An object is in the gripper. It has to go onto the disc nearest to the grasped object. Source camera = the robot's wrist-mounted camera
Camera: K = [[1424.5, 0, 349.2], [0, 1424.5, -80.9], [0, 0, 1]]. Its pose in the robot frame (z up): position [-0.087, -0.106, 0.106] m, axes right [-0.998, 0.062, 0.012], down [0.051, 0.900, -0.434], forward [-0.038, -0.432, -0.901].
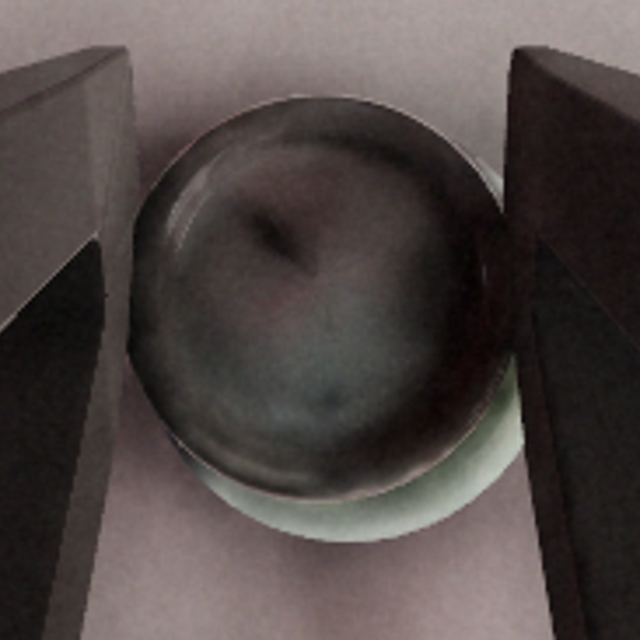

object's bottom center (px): (321, 291)
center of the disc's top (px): (348, 309)
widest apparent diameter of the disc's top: 428 px
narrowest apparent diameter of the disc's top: 413 px
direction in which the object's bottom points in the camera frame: [0.00, 0.47, 0.88]
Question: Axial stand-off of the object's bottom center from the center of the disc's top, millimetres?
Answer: Can't tell exactly when looking along the axis: roughly 2 to 13 mm. A look from the side would settle it.
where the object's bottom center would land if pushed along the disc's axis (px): (321, 302)
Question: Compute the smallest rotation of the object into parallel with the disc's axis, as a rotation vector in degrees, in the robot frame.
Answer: [-2, 0, 0]
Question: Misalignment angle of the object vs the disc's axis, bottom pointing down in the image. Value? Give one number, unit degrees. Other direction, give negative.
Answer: 2
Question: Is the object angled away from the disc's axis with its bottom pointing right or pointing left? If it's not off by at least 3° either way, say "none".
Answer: none
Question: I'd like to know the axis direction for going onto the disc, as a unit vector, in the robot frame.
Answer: [0.00, 0.00, -1.00]
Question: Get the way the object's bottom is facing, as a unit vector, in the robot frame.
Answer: [-0.01, 0.04, -1.00]
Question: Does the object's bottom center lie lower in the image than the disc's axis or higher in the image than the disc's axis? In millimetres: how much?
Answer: higher, 0.5 mm
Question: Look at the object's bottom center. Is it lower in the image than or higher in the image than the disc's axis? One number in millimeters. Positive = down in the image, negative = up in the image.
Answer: -0.5
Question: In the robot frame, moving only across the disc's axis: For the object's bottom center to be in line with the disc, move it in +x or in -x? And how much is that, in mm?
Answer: -x, 1.8 mm
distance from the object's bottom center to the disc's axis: 1.9 mm
